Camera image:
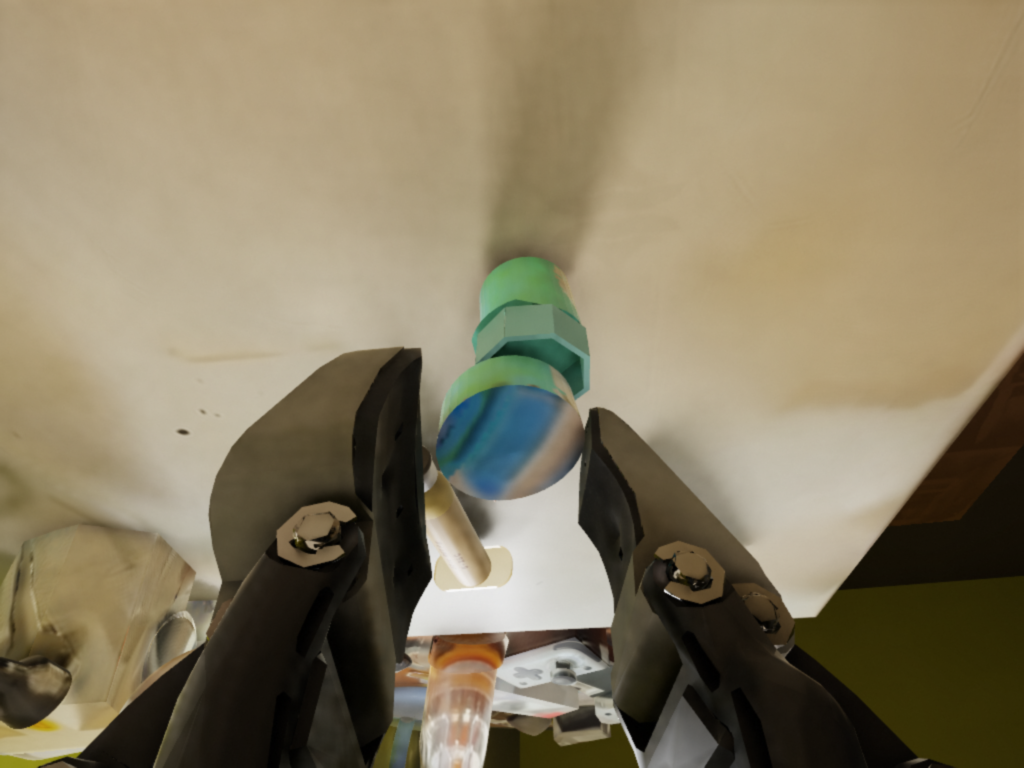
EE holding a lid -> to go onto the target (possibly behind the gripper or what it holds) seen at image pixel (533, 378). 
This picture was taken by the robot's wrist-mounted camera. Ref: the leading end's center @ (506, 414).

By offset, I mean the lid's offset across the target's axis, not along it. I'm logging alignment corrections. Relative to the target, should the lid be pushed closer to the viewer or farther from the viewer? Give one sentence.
It should be pushed closer to the viewer.

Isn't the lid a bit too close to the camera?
No

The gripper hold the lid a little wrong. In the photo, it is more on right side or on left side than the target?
Left side

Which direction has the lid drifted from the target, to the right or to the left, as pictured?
It has drifted to the left.

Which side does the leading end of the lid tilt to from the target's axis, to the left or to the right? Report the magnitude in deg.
1° left

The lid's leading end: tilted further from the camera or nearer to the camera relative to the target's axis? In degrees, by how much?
16° further

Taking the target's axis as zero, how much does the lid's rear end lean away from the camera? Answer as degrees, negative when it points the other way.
-16
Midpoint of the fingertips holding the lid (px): (507, 416)
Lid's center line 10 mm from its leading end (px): (506, 440)
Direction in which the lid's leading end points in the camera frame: [-0.01, -0.52, 0.86]
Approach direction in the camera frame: [0.00, -0.73, 0.69]
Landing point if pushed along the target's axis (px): (507, 395)
